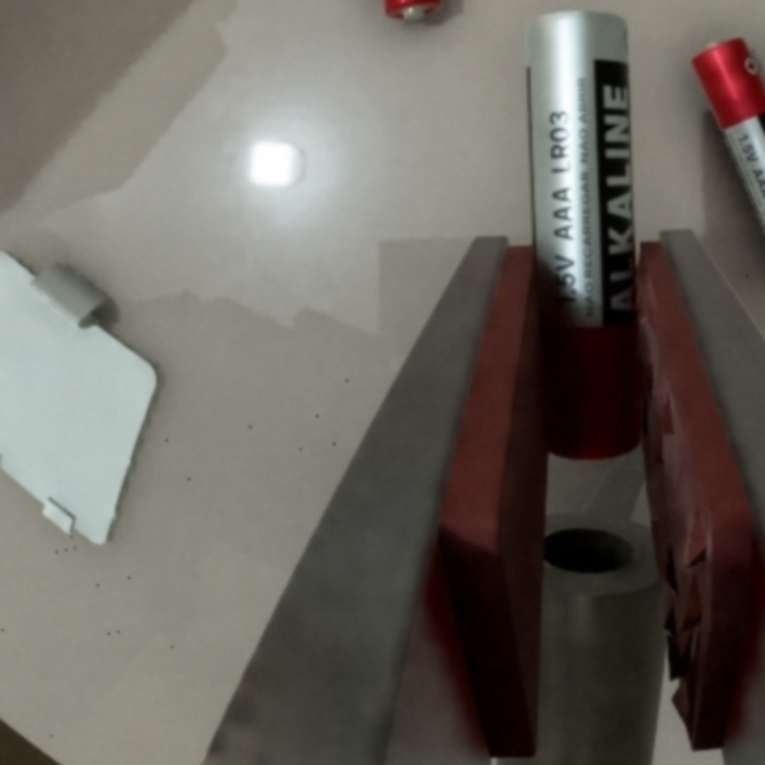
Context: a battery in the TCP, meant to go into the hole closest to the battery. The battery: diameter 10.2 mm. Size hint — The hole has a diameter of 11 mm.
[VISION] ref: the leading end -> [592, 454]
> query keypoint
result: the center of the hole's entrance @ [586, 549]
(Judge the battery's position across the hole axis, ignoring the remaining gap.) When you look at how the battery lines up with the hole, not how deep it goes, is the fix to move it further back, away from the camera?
Yes
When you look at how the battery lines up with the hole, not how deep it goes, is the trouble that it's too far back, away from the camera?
No
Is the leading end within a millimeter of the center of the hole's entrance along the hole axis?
No
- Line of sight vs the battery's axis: 69°
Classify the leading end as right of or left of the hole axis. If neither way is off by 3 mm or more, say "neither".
neither
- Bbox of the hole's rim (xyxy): [537, 528, 634, 573]
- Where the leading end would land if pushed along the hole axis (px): [586, 561]
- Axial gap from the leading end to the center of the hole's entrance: 12.8 mm
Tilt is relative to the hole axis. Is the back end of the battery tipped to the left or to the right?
left
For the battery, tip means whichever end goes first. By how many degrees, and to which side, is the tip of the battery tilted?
6° to the right
